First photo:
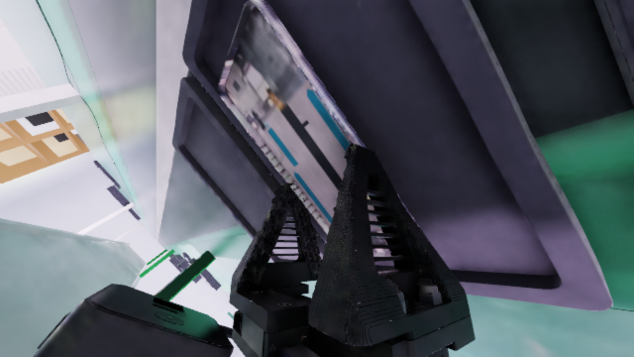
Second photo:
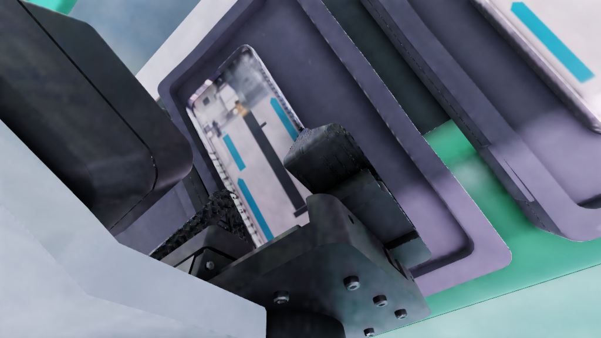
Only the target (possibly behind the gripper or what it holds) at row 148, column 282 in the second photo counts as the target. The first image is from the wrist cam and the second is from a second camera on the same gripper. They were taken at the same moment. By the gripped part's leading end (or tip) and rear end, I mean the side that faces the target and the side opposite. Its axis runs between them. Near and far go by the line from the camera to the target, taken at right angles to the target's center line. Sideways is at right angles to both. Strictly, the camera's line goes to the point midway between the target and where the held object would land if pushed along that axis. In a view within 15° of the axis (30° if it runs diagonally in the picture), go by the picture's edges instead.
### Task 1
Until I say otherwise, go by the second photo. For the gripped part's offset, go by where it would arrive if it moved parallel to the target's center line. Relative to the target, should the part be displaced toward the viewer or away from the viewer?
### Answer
Toward the viewer

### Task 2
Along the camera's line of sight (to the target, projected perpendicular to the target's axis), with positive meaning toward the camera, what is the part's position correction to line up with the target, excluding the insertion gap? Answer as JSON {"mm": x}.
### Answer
{"mm": 10.1}

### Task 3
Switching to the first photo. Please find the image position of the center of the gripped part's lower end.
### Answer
[318, 159]

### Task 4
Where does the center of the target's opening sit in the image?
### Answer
[332, 147]

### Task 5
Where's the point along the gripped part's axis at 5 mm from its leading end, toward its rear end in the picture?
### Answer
[314, 163]

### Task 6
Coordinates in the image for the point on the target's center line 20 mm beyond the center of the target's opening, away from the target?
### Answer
[314, 163]

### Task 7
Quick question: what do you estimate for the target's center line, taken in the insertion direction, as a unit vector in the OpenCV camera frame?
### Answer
[0.56, -0.55, 0.62]

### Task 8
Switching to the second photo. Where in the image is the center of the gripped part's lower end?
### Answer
[267, 161]

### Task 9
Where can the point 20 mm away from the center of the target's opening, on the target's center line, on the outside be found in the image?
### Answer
[269, 145]

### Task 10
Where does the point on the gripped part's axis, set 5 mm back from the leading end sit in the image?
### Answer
[263, 161]

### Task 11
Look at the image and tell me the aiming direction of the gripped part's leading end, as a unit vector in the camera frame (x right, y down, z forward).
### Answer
[0.35, 0.00, 0.94]

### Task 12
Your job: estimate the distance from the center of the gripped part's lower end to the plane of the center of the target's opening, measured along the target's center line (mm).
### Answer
2.4 mm

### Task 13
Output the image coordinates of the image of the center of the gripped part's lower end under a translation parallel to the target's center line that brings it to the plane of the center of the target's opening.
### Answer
[268, 161]

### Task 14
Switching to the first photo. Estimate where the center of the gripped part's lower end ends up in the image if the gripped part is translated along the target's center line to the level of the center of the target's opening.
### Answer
[320, 158]
